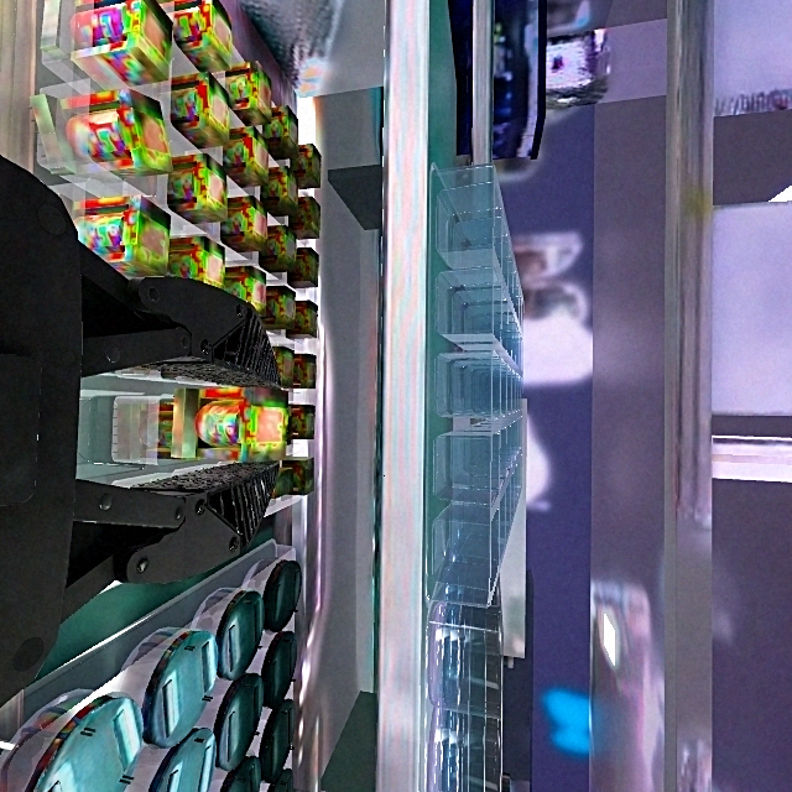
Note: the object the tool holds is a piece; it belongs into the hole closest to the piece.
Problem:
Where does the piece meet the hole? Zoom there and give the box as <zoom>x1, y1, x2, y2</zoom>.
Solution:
<zoom>0, 280, 430, 710</zoom>
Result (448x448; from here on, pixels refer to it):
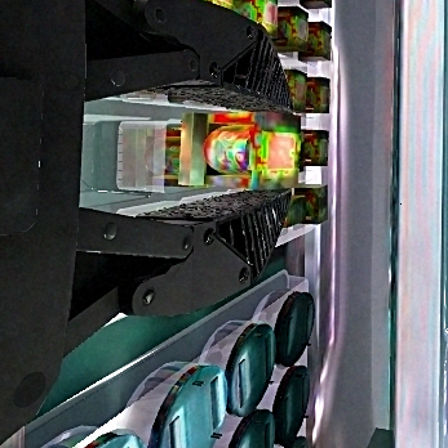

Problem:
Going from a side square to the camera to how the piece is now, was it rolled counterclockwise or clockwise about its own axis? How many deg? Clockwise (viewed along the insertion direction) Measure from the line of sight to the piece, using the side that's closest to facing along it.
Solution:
0°

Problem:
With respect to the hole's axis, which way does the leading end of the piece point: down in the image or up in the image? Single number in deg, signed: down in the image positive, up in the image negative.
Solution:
0

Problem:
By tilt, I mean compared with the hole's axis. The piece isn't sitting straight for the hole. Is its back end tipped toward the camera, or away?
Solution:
Toward

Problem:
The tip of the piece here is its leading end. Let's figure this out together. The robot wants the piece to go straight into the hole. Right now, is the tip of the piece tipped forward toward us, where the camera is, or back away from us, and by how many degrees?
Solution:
Back away from us, 21 degrees.

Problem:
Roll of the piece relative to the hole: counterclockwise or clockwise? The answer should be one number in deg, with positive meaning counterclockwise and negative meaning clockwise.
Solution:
-2

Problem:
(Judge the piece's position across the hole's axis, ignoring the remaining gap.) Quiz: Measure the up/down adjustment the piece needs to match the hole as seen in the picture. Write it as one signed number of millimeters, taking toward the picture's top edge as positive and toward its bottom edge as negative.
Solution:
-6.3 mm

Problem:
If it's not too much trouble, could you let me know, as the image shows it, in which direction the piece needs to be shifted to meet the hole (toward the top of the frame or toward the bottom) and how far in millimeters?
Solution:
Toward the bottom of the frame, 6.3 mm

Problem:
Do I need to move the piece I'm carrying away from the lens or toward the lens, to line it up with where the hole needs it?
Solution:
I need to move it toward the lens.

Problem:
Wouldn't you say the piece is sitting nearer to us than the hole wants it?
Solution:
No
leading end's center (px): (210, 148)
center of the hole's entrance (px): (119, 159)
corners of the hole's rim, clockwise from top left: (80, 114), (154, 118), (151, 197), (76, 209)
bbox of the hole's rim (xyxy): [76, 114, 154, 209]
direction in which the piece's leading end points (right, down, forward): [-0.84, 0.02, 0.55]
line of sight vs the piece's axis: 32°
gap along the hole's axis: 36.0 mm
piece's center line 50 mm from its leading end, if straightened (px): (305, 151)
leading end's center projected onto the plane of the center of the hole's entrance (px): (147, 147)
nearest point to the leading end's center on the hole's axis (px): (186, 161)
